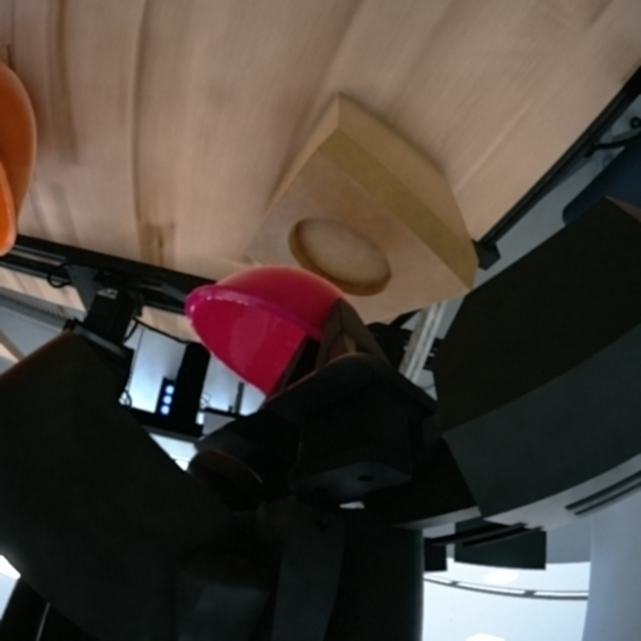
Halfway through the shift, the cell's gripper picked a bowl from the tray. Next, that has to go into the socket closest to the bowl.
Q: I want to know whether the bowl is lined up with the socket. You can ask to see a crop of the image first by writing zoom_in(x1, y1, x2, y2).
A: zoom_in(200, 140, 480, 420)
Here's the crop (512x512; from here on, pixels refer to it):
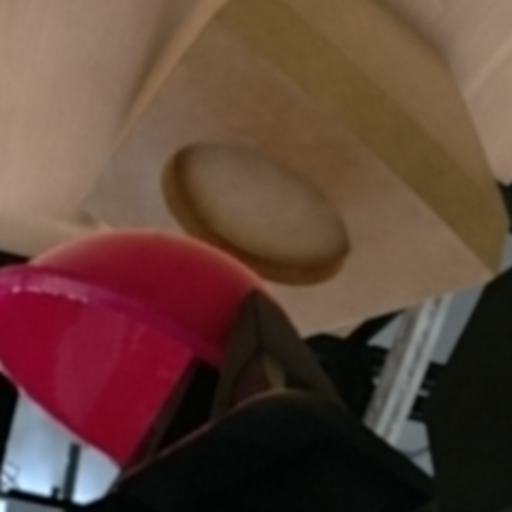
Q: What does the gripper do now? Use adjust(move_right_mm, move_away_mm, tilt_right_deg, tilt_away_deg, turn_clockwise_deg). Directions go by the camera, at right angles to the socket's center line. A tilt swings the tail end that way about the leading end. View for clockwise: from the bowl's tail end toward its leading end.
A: adjust(1.3, -9.9, 0, 9, 0)
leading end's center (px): [206, 290]
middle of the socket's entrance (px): [251, 220]
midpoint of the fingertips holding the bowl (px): [255, 314]
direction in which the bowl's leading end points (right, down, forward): [0.41, -0.75, 0.52]
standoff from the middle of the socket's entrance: 27 mm
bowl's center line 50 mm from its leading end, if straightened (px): [133, 418]
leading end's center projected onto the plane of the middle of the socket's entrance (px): [240, 232]
